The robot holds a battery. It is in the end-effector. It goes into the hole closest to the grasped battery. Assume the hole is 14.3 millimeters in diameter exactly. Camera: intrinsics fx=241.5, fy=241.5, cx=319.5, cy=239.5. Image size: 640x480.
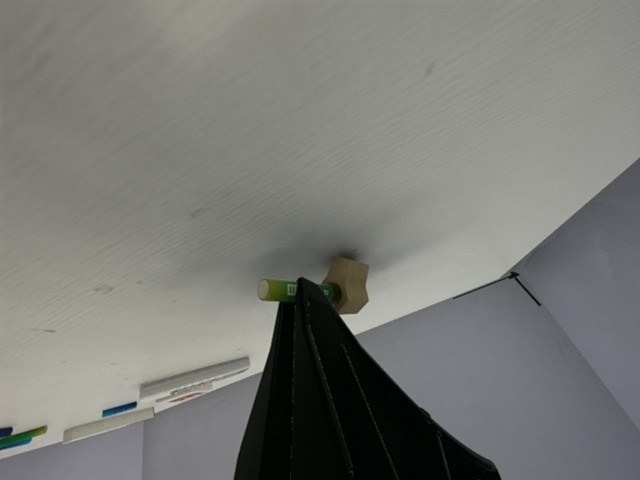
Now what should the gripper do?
Tilt the battery's back end 4.8° toward the viewer, pivoting on its leading end. Then push it straight in.
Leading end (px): (328, 293)
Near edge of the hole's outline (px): (341, 294)
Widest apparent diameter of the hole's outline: 25 px
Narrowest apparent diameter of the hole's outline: 20 px
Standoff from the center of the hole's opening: 3.4 mm
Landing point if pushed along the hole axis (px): (332, 293)
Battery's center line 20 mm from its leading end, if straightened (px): (305, 292)
